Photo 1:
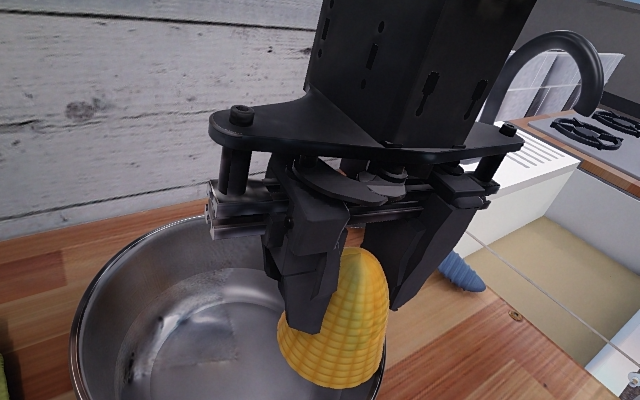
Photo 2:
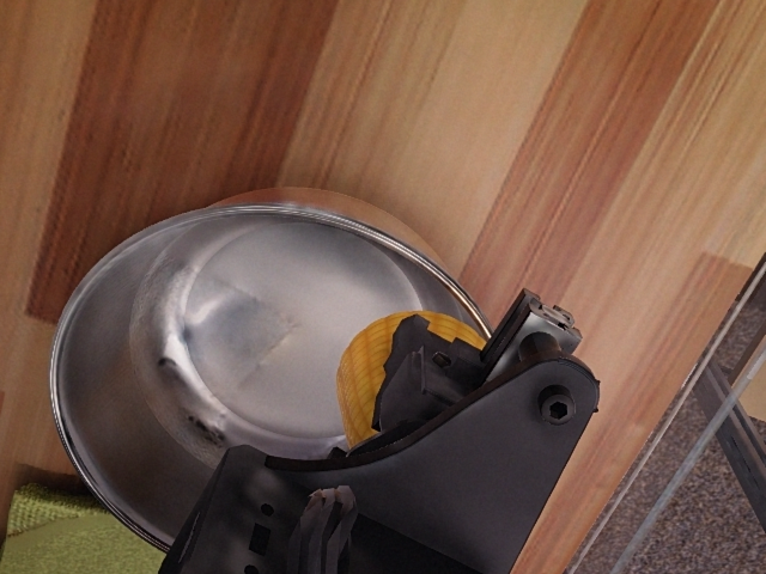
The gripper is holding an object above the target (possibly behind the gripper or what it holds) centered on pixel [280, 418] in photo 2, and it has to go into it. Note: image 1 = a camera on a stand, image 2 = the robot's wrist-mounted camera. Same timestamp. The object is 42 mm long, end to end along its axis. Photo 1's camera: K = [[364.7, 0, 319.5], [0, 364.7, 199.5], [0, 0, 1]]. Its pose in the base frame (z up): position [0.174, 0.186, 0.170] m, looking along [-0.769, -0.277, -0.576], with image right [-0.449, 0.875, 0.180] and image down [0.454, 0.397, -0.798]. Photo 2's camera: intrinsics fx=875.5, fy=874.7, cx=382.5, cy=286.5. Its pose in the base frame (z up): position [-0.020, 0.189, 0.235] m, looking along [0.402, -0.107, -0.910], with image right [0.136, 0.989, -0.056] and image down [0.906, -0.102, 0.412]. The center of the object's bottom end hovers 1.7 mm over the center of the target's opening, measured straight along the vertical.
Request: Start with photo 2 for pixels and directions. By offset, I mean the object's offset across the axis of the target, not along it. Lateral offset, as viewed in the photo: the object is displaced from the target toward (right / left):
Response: Right
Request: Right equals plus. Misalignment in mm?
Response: 33 mm
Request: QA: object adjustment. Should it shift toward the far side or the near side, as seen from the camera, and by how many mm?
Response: Far side, 17 mm
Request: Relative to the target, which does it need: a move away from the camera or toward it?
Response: away
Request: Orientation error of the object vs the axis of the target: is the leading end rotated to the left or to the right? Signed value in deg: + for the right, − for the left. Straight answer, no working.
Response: 1
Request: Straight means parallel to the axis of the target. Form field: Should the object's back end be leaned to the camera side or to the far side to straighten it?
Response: The back end should be leaned 5° to the far side.
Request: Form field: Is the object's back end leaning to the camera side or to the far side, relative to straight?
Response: The back end leans 5° to the camera side.
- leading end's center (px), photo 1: (330, 336)
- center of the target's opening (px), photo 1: (241, 305)
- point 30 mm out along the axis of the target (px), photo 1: (246, 250)
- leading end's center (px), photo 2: (418, 387)
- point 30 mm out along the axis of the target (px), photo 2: (258, 491)
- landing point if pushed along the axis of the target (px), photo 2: (418, 383)
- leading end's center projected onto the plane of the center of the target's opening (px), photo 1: (329, 339)
